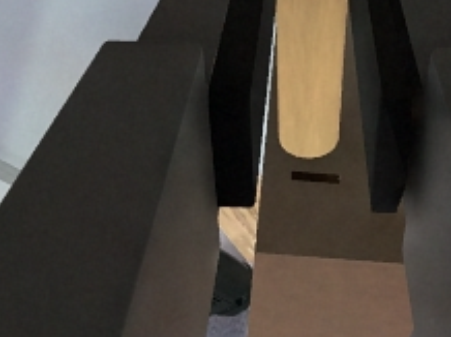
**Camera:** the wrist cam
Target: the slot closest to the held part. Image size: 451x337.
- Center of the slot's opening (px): [315, 177]
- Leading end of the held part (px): [308, 155]
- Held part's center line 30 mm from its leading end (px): [310, 32]
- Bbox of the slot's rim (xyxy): [291, 171, 340, 184]
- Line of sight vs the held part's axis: 38°
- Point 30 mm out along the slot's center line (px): [331, 87]
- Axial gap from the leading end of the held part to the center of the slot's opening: 0.0261 m
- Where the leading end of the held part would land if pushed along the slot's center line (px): [295, 233]
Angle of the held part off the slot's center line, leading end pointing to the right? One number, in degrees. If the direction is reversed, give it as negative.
5
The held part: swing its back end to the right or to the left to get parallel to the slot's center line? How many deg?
Right, 5°
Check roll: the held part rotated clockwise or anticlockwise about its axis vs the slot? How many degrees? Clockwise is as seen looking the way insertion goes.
0°
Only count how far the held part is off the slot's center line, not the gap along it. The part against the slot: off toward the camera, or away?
toward the camera
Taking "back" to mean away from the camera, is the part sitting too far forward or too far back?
too far forward
